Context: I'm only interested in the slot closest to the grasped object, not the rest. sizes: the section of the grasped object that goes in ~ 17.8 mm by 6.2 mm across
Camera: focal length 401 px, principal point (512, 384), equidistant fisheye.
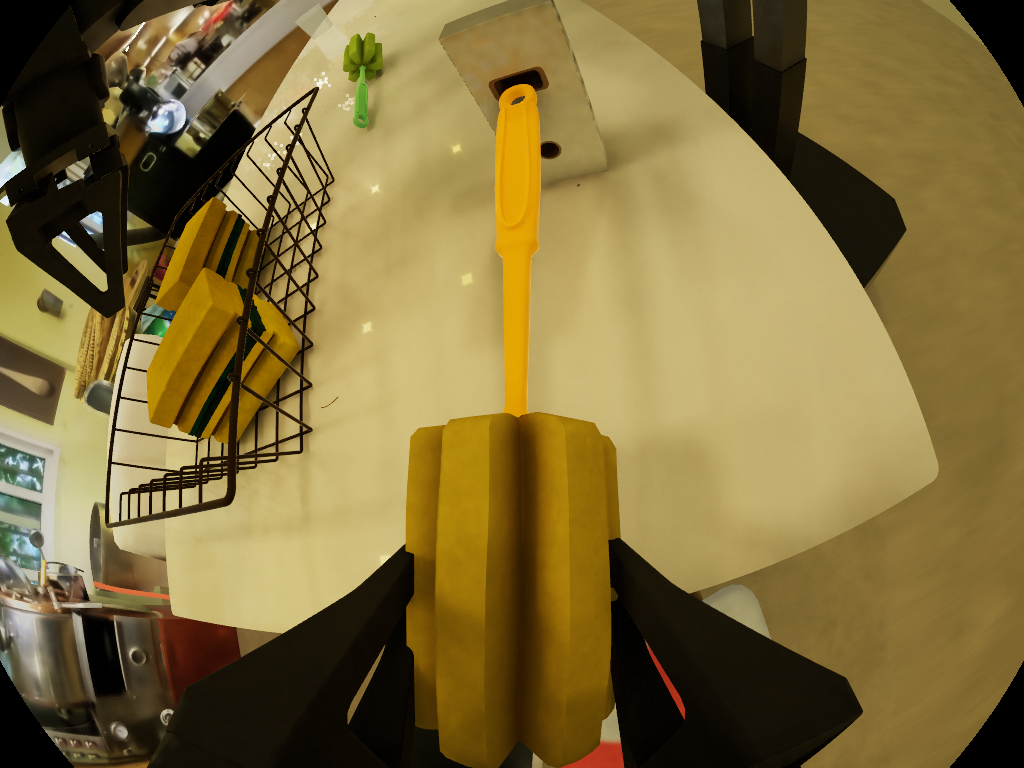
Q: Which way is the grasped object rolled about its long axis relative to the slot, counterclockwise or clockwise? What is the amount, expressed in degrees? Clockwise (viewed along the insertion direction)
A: 0°
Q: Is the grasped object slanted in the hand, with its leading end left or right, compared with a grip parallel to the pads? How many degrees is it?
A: right, 1°
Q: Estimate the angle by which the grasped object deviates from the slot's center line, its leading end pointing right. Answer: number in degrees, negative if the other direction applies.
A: 0
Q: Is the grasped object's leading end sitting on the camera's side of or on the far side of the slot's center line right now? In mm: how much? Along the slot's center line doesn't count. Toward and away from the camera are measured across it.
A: far side, 2.0 mm
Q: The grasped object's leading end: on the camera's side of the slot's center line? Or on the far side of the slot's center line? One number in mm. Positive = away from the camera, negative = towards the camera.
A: 2.0
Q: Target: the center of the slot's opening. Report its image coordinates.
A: (518, 84)
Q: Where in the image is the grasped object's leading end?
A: (518, 88)
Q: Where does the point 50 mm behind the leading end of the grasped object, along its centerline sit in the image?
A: (517, 146)
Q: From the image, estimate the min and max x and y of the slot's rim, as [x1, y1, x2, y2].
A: [494, 70, 542, 98]
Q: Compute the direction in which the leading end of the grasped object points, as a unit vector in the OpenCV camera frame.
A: [0.01, -0.95, 0.31]
